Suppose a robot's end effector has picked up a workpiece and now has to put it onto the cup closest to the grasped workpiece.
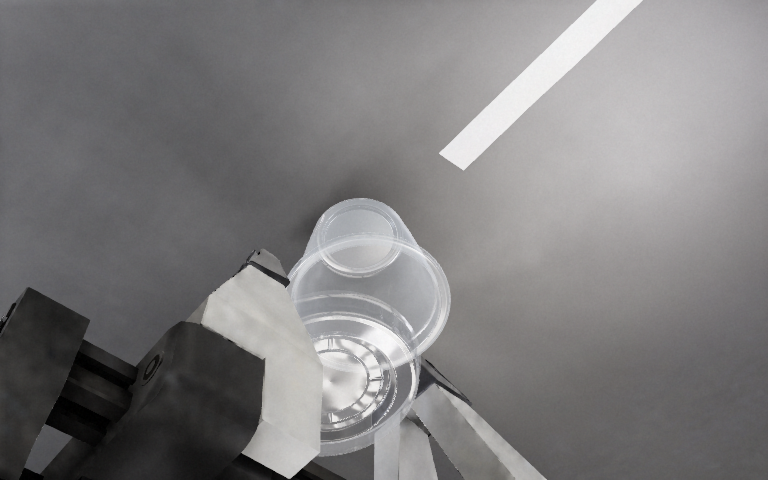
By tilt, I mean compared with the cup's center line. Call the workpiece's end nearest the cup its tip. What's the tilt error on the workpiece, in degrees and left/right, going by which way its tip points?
5° left
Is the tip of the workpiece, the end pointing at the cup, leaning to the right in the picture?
No
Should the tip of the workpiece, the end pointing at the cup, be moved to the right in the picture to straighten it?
Yes
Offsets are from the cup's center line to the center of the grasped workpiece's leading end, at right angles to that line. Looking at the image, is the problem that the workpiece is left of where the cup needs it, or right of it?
It's left of it.
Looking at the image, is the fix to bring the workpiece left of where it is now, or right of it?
The fix is to bring it right.
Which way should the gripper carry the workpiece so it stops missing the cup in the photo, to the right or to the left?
It should carry it to the right.
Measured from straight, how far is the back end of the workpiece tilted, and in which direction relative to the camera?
4°, toward the camera
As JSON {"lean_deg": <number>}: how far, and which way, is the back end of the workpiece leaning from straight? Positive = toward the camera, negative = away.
{"lean_deg": 4}
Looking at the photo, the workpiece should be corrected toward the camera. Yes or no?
Yes
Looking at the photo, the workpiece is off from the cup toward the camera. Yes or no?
No
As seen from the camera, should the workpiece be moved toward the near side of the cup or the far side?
near
